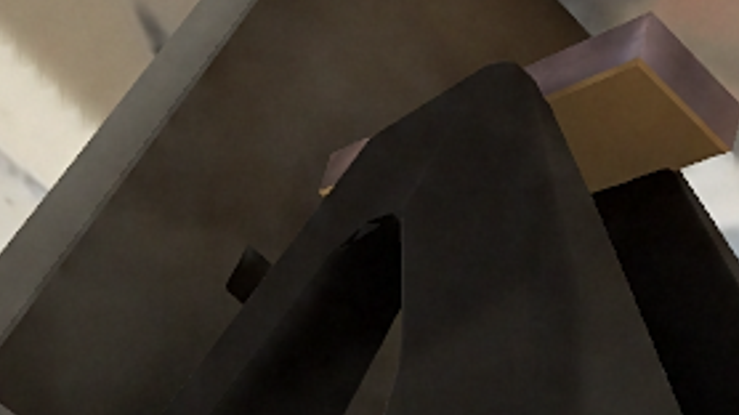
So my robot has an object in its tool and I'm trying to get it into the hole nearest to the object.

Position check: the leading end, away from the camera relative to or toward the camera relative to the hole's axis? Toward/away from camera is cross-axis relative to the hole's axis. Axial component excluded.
Away
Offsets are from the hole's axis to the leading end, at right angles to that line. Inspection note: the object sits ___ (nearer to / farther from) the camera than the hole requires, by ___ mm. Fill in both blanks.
Farther from, 8.1 mm
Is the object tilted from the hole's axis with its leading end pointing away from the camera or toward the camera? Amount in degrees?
0°
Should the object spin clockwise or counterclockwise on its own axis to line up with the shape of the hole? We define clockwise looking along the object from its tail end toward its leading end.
Clockwise
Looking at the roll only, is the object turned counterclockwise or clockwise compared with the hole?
Counterclockwise
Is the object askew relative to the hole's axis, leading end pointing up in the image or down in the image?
Up
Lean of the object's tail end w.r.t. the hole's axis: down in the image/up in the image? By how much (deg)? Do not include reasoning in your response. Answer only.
Down, 5°
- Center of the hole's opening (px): (285, 308)
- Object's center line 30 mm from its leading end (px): (646, 107)
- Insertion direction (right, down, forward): [-0.66, 0.34, 0.67]
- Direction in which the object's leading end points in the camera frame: [-0.70, 0.26, 0.66]
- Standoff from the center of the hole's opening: 3.9 mm
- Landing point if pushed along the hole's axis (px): (330, 227)
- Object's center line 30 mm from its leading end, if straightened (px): (628, 71)
